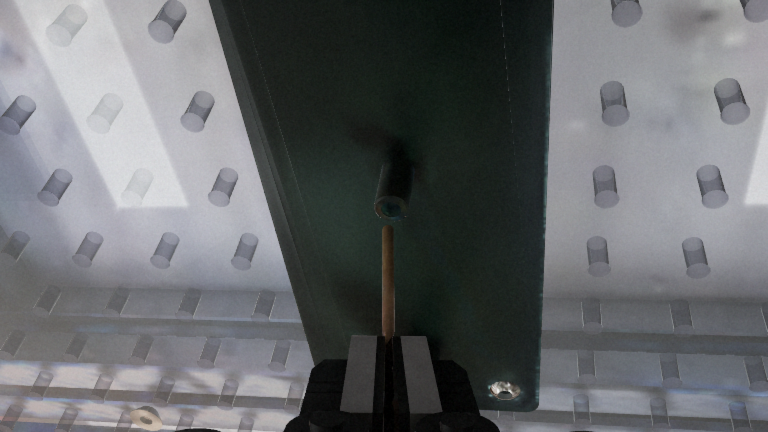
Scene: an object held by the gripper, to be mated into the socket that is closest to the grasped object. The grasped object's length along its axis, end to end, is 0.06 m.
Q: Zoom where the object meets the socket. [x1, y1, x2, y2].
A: [310, 170, 460, 320]
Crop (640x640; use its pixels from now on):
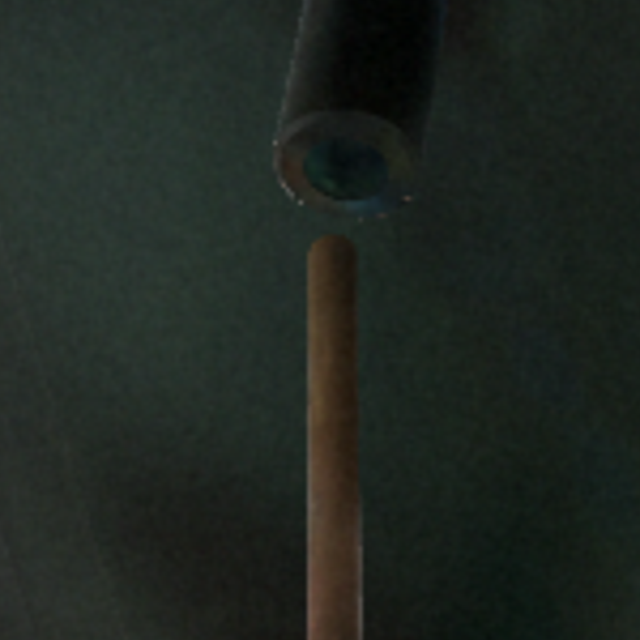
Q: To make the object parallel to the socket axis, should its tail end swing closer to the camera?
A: Yes
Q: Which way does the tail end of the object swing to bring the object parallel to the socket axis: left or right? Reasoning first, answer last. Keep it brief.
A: Leading end at (333, 248)
20 mm back along its center line: (334, 557)
If it were straight, that would be at (280, 541)
The difference has a component of 55.8 px right
At about 21.06 px/mm, that's 55.8 / 21.06 = 2.6 mm
Its tail end leans asin(2.6 / 20) = 7° that way, so its leading end points left
Final answer: Left
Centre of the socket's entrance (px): (346, 170)
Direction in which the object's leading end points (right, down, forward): [0.00, -0.73, 0.69]
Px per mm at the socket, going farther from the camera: 13.7
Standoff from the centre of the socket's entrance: 6.1 mm
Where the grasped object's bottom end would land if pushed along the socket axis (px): (347, 168)
